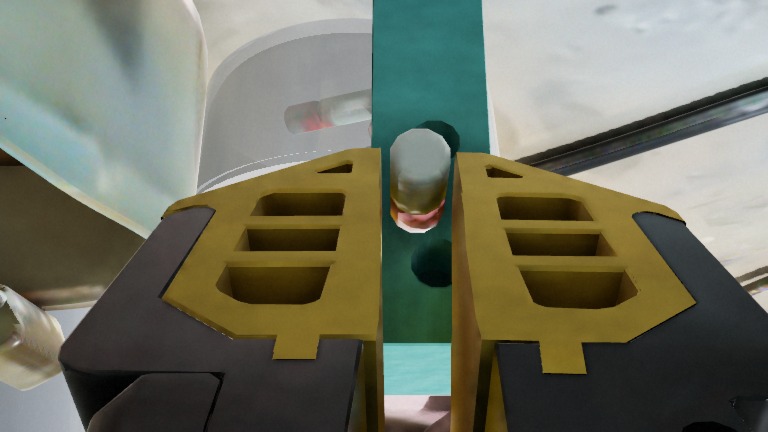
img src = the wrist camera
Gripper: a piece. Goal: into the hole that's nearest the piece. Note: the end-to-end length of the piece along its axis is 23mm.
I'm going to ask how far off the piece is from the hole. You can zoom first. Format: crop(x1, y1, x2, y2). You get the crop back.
crop(300, 40, 570, 310)
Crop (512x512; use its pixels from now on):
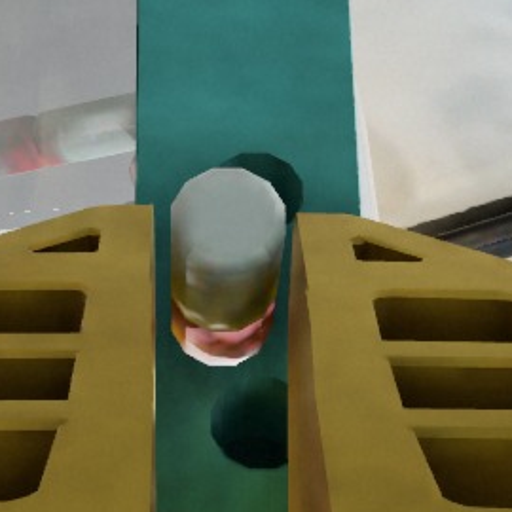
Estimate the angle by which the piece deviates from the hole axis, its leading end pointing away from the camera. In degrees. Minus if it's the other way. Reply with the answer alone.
+7
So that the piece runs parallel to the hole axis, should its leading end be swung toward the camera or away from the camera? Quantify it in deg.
7° toward
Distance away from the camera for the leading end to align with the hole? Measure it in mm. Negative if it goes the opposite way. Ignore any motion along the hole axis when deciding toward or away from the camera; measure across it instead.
-4.2
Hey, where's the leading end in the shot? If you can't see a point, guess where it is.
[221, 322]
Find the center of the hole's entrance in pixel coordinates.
[261, 422]
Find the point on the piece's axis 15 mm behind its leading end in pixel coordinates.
[225, 254]
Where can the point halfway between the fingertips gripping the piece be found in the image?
[221, 283]
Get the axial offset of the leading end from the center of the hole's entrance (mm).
10.1
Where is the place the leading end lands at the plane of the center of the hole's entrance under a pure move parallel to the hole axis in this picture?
[218, 374]
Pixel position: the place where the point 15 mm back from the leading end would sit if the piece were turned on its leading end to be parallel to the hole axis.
[226, 233]
